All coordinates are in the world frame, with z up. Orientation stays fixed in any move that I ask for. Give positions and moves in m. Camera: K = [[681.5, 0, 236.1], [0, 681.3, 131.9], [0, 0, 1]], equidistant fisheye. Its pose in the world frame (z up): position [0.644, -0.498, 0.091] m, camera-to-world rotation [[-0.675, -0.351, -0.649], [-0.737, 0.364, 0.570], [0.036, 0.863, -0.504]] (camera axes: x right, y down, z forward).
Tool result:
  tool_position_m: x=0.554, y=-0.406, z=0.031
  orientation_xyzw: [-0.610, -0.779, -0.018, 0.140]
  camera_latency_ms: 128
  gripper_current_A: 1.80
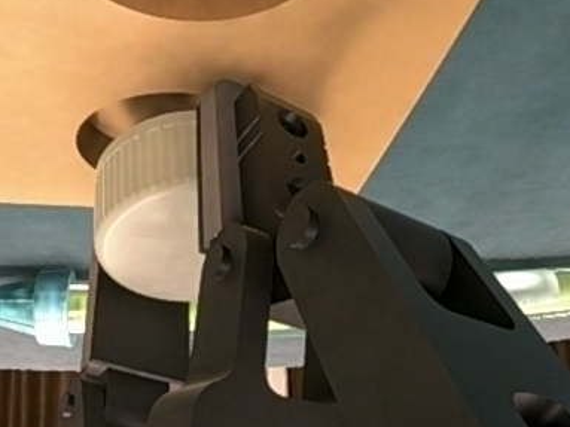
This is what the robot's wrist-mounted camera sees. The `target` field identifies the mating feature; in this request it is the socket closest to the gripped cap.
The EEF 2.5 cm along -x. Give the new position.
x=0.529, y=-0.406, z=0.031
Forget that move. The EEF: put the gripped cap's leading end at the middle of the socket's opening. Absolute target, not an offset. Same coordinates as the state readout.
x=0.556, y=-0.403, z=0.022
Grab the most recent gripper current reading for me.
1.80 A
